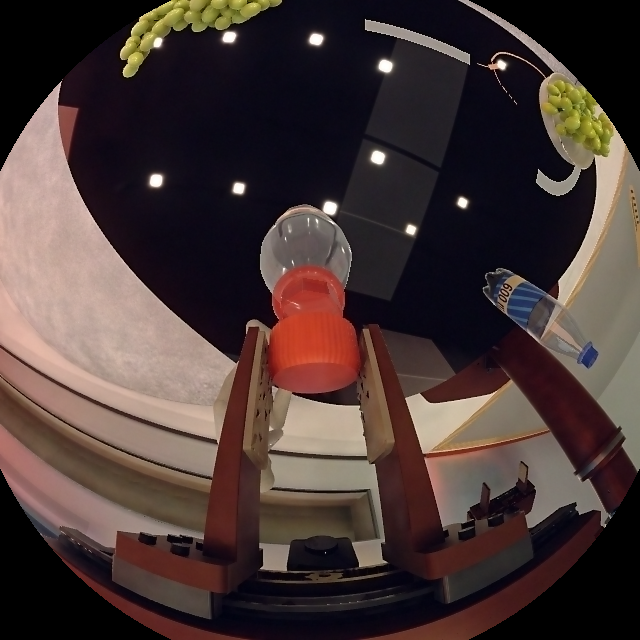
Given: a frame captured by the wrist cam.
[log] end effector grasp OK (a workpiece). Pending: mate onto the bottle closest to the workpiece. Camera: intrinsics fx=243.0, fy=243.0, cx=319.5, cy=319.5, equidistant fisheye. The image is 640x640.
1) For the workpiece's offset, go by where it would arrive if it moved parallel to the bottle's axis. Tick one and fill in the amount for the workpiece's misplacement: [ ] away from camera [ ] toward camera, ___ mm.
Away from camera, 3 mm

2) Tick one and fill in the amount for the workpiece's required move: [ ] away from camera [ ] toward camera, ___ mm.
Toward camera, 3 mm

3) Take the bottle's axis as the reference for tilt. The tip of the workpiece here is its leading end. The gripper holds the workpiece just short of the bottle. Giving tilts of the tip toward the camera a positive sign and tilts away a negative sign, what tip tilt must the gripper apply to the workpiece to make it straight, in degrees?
-25°

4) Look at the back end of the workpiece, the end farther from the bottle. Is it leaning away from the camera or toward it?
Away

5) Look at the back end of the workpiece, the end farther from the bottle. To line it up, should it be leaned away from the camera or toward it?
Toward it
